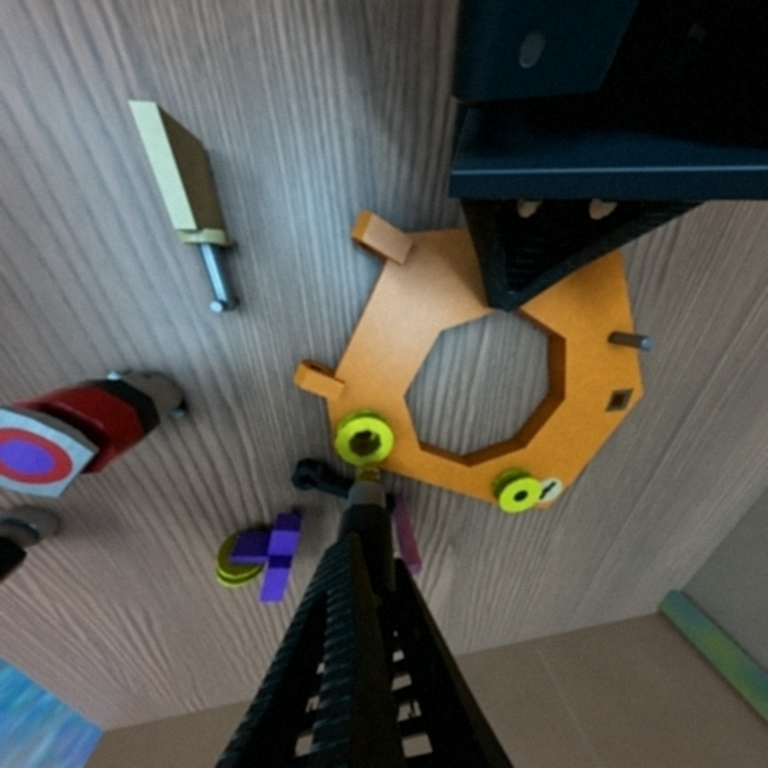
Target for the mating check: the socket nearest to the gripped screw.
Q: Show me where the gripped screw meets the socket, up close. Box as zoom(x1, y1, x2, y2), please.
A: zoom(300, 400, 470, 570)
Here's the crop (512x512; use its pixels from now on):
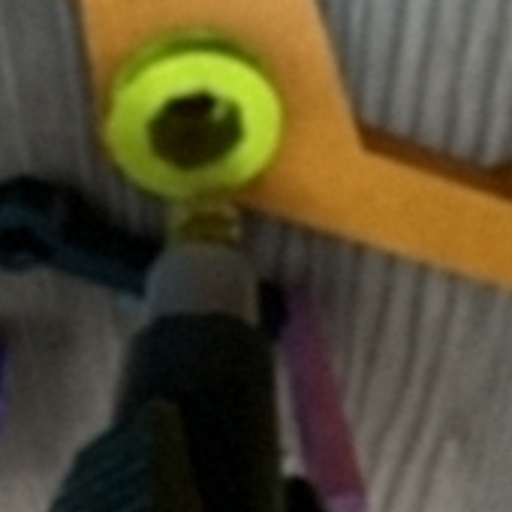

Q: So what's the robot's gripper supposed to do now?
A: Swing the gripped screw's tail end 6.0 deg right and 5.1 deg to the near side, pivoting on its leading end. Then push it straight in.

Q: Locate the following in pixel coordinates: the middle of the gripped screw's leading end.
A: (204, 199)

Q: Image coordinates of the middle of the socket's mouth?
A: (196, 131)

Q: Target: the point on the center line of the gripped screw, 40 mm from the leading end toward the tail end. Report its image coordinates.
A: (195, 459)

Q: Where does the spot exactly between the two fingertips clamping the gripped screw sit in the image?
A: (200, 461)

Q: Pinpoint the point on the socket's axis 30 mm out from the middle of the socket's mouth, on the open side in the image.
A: (207, 248)

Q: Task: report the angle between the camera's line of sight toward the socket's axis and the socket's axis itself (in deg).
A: 36.7 deg

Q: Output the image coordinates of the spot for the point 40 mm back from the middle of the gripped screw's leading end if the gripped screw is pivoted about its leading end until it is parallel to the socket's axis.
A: (228, 437)

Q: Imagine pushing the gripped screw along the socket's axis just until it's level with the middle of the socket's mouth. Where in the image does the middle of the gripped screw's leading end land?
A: (198, 131)
